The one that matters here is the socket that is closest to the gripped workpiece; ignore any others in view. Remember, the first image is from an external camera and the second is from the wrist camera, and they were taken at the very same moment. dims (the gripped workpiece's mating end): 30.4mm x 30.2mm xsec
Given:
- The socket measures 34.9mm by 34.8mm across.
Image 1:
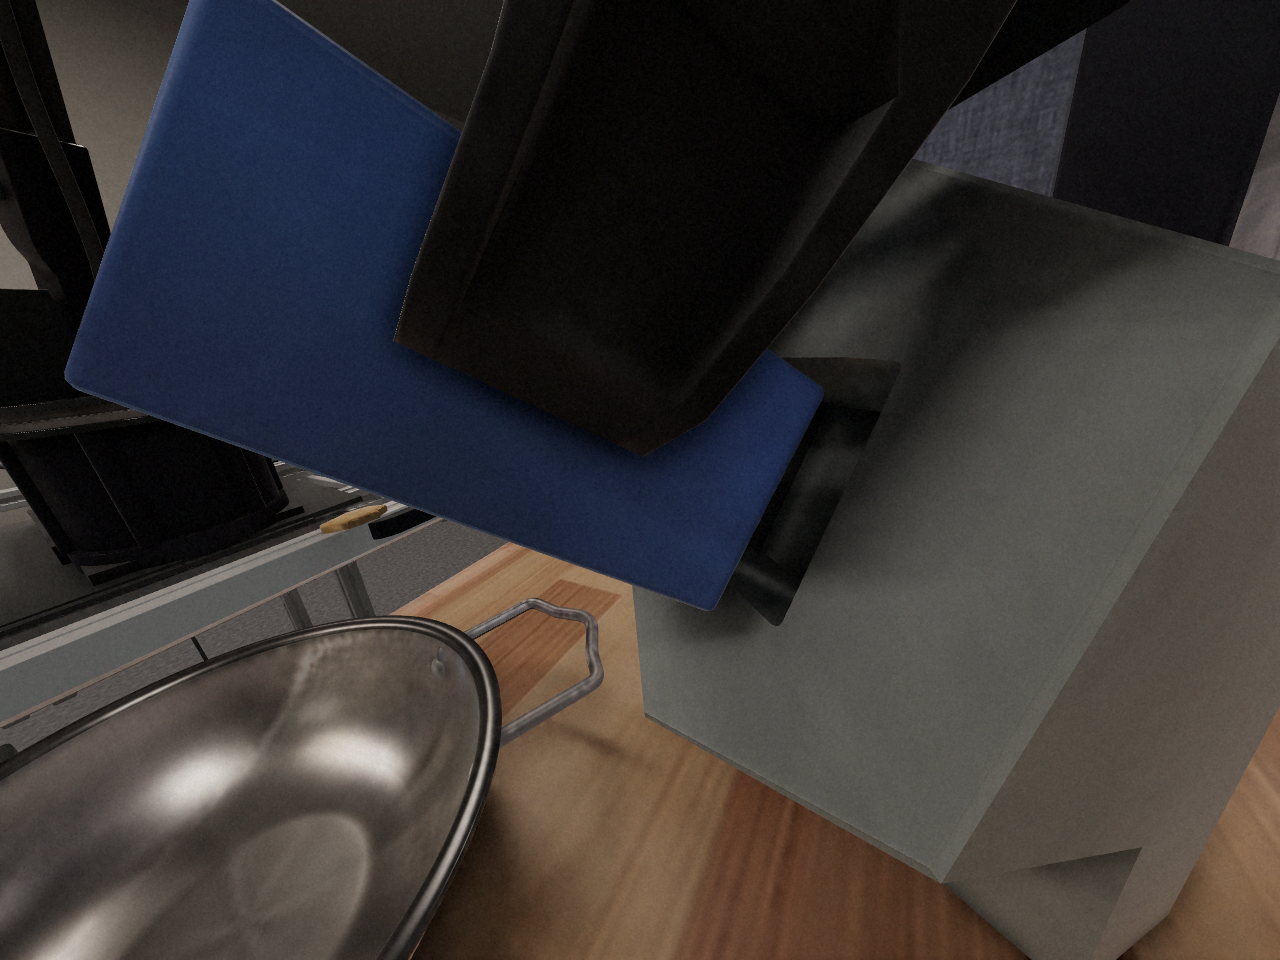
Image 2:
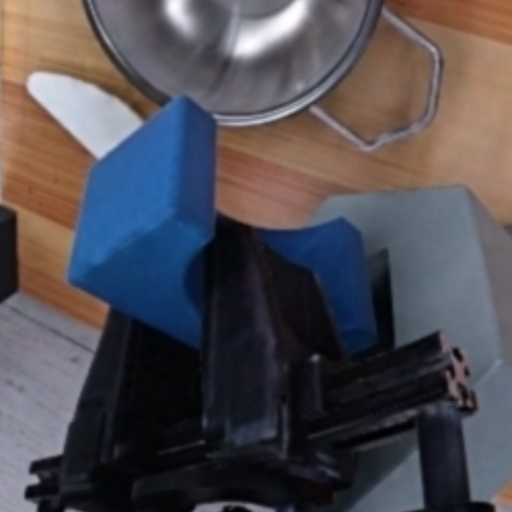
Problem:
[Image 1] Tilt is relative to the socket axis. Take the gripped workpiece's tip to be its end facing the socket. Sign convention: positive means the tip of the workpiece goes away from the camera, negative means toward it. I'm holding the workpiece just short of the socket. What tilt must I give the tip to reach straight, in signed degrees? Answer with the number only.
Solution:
3

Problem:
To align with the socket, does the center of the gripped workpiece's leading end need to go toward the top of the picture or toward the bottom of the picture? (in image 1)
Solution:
up

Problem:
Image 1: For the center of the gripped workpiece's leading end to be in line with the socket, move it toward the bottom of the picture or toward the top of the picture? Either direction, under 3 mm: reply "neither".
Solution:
up

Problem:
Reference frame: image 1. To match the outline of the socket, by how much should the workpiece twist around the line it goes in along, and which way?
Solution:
Clockwise, 2°.

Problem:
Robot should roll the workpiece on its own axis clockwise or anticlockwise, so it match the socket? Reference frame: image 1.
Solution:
clockwise

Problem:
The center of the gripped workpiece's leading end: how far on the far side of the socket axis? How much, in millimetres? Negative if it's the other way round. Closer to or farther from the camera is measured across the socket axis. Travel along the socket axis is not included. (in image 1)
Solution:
0.4

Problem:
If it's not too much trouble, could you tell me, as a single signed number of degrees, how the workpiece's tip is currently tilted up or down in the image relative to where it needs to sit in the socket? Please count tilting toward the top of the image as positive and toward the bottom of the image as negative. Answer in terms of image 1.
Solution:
-6°

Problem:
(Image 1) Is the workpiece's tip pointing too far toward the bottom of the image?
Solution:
Yes
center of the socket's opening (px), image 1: [754, 464]
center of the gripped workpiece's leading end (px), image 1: [715, 477]
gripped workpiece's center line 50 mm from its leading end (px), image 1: [351, 293]
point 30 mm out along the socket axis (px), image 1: [572, 393]
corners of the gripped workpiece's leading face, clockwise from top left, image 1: [715, 385], [837, 391], [716, 617], [641, 530]
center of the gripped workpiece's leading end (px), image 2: [318, 309]
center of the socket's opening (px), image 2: [331, 333]
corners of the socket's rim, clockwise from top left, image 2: [279, 301], [387, 246], [398, 374], [271, 419]
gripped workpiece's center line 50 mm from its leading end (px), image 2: [162, 208]
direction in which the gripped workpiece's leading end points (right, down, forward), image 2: [0.75, 0.51, 0.43]
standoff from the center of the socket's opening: 5.4 mm
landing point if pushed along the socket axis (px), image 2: [332, 319]
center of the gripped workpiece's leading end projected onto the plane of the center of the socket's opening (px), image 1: [743, 487]
